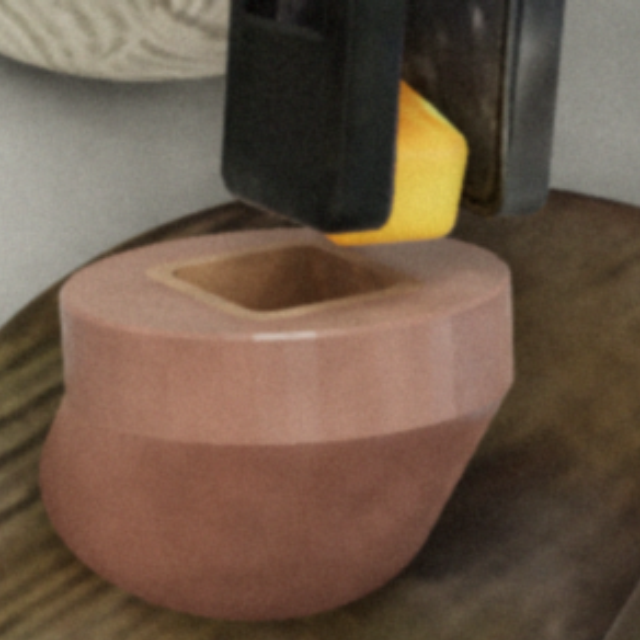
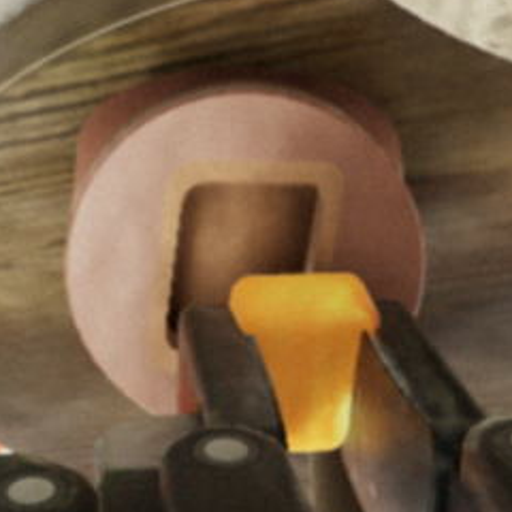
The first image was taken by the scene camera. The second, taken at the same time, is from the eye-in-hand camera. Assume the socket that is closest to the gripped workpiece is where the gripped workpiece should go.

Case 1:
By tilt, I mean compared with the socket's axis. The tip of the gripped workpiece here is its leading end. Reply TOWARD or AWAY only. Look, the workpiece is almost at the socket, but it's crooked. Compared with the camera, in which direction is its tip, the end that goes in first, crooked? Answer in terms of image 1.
AWAY
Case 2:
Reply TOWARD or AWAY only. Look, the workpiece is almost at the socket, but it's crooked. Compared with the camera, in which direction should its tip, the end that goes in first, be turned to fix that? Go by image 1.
TOWARD
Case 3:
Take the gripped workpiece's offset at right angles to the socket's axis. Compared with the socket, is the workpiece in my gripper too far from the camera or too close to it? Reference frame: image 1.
It's too close to the camera.
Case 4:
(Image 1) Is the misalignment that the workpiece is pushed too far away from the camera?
No
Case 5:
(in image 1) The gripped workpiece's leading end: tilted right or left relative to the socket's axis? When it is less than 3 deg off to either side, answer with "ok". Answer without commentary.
left
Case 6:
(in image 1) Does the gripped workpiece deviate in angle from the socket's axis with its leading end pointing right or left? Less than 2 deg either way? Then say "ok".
left
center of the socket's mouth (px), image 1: [284, 277]
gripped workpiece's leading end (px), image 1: [351, 205]
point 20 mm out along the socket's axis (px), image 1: [275, 91]
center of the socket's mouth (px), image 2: [243, 268]
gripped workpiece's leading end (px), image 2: [283, 335]
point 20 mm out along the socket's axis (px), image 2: [254, 315]
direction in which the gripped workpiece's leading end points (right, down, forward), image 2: [-0.04, -0.48, 0.88]
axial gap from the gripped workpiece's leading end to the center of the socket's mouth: 8.0 mm
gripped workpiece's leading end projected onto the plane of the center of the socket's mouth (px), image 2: [278, 315]
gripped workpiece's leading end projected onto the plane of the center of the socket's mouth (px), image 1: [354, 280]
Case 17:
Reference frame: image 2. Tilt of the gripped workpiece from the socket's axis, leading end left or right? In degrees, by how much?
0 deg
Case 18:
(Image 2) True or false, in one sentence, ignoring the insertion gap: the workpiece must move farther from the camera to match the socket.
False, it must not move farther from the camera.
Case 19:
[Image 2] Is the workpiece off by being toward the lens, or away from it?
Away from the lens, 7.3 mm.
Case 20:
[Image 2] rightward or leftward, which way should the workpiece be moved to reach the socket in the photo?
leftward
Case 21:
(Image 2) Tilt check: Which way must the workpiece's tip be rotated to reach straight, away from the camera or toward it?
The tip must be rotated 18° away from the camera.
